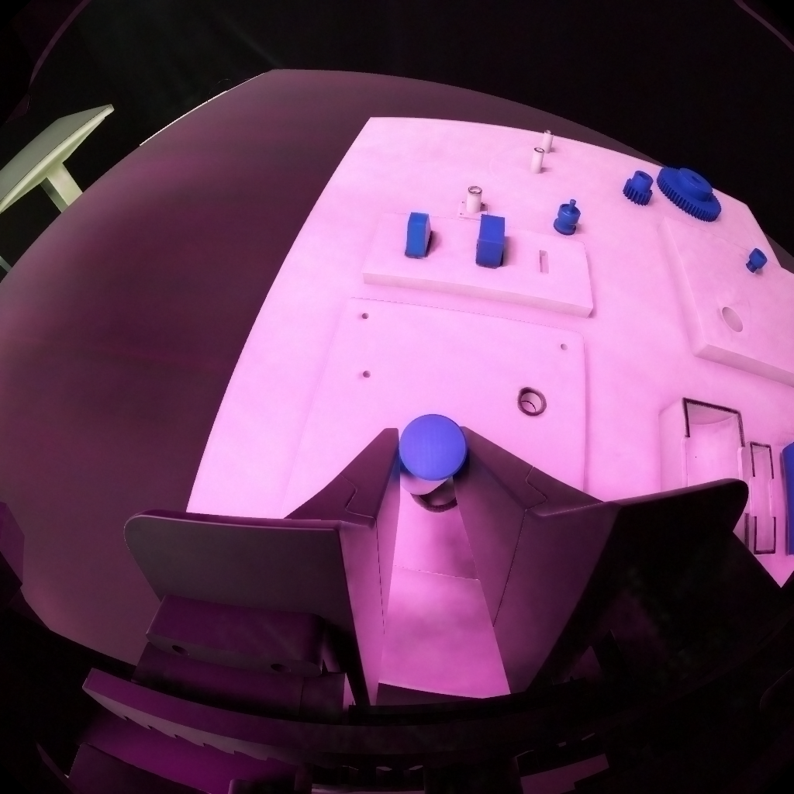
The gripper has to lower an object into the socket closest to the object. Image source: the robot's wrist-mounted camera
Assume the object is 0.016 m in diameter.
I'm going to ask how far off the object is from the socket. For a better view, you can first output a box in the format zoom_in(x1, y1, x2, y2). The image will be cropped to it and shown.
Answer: zoom_in(360, 380, 510, 530)
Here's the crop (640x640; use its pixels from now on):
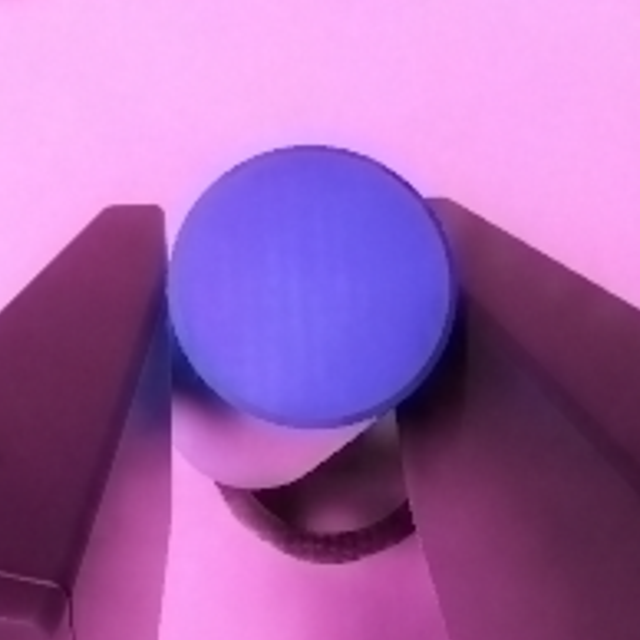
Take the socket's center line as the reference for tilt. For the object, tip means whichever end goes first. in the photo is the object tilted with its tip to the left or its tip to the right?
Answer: left
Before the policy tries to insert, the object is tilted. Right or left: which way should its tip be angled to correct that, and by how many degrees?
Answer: Right, 4 degrees
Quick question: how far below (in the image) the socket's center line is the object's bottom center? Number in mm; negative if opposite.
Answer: -3.2
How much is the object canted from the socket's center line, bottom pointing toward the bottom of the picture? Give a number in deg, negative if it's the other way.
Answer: -5
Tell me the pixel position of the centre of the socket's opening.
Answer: x=331, y=434
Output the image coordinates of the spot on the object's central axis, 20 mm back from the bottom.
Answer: x=272, y=361
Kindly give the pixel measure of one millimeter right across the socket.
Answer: 11.7
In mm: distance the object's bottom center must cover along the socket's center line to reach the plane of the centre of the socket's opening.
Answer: Hard to tell when looking along the axis: roughly 0 to 11 mm. A side view would help.
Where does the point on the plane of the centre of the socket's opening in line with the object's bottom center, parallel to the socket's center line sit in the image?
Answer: x=253, y=400
